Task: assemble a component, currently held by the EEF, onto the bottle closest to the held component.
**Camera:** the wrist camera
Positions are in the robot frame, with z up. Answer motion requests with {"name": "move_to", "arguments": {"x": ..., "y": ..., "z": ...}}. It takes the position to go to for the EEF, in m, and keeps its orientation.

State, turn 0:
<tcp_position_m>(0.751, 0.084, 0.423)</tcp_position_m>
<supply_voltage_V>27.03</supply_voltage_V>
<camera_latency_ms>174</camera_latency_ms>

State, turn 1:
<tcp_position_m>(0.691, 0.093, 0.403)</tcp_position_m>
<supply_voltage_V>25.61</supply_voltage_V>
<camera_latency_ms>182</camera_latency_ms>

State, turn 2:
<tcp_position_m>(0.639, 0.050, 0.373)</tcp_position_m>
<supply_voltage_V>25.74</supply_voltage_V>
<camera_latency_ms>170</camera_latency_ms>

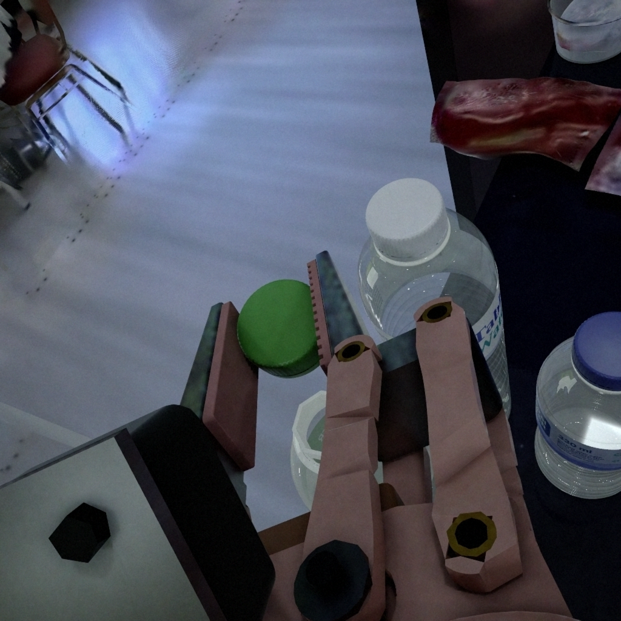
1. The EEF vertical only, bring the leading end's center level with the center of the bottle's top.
{"name": "move_to", "arguments": {"x": 0.639, "y": 0.050, "z": 0.344}}

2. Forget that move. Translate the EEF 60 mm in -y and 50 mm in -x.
{"name": "move_to", "arguments": {"x": 0.589, "y": -0.010, "z": 0.373}}

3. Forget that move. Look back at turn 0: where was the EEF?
(0.751, 0.084, 0.423)
